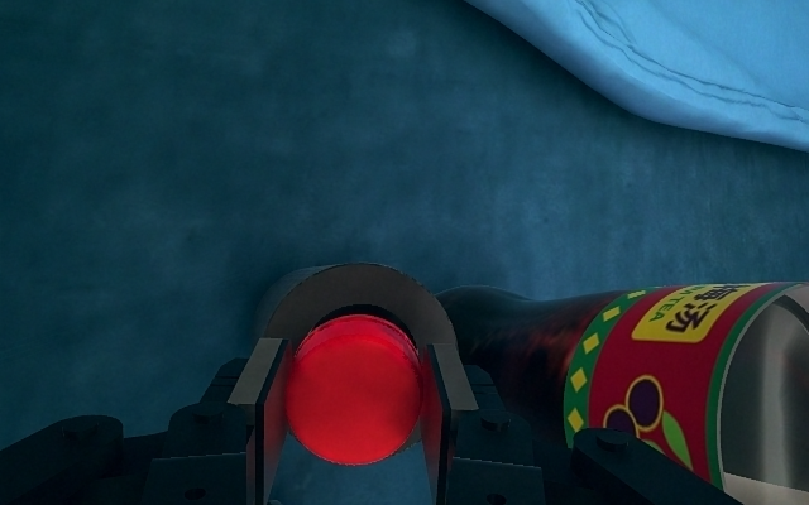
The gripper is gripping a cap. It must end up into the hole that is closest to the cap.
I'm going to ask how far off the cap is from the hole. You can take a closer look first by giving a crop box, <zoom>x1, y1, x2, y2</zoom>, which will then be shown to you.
<zoom>250, 270, 480, 500</zoom>
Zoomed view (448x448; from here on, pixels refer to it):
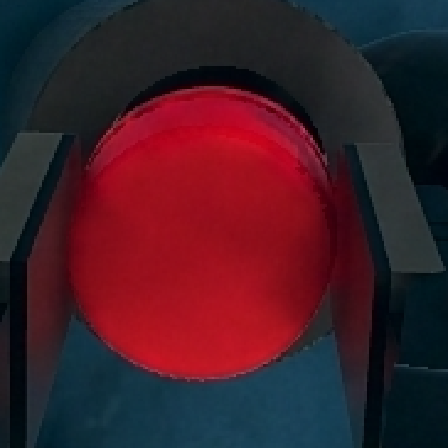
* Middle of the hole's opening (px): (213,180)
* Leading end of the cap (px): (207,208)
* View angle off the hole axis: 9°
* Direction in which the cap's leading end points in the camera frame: [-0.06, -0.16, 0.98]
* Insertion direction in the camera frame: [-0.04, 0.01, 1.00]
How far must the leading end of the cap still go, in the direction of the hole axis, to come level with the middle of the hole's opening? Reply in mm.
Unclear from nearly end-on: probably 13 to 32 mm. A side view would settle it.
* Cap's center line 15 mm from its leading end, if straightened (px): (202,232)
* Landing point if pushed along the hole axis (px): (212,181)
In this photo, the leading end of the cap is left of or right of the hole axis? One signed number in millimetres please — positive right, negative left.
0
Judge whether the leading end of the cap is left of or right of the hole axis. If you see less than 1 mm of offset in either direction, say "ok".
ok
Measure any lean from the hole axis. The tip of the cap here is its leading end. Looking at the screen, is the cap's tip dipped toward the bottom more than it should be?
No
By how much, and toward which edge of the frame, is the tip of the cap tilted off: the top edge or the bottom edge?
10° toward the top edge
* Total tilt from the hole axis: 10°
